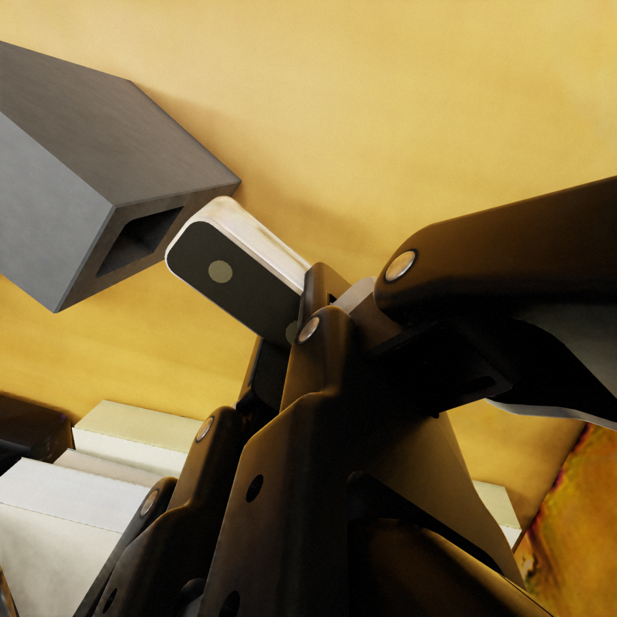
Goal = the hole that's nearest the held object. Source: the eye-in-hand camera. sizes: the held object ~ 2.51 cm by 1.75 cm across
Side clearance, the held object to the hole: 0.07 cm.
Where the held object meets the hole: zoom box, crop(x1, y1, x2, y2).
crop(60, 0, 380, 320)
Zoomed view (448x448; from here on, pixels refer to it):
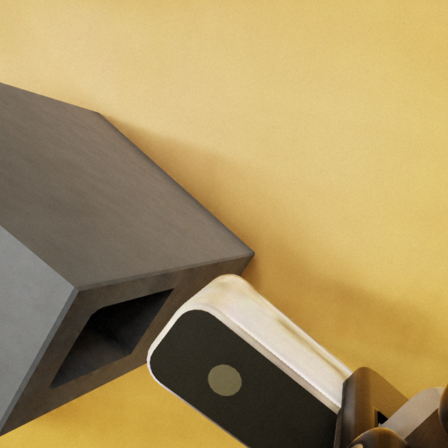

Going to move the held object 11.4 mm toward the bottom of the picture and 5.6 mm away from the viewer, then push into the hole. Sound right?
Not yet. Tilt the held object's rear end 3° toward the bottom of the picture and 10° toward the viewer, pivoting on its leading end. Roll it 3° anticlockwise, as seen from its rear end. Then make that move, and guide it straight in.

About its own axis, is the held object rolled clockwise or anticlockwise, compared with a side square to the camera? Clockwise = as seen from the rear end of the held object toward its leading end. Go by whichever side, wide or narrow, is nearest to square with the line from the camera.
anticlockwise

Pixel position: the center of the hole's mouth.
(115, 335)

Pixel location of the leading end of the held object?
(182, 311)

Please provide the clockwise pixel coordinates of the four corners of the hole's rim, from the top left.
(93, 309), (174, 288), (130, 354), (45, 392)

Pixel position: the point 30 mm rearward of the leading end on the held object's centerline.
(310, 412)

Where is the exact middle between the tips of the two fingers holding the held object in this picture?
(356, 438)

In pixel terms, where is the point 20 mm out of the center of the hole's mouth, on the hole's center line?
(199, 405)

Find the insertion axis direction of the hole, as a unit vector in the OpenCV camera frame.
[-0.75, -0.65, -0.14]

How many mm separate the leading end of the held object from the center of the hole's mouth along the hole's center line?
7.5 mm

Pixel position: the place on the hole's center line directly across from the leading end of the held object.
(147, 362)

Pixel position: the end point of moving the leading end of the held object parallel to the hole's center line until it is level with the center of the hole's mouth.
(149, 283)

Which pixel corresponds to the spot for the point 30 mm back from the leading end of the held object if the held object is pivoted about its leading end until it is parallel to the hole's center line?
(309, 419)

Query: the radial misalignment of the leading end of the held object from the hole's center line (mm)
12.7 mm
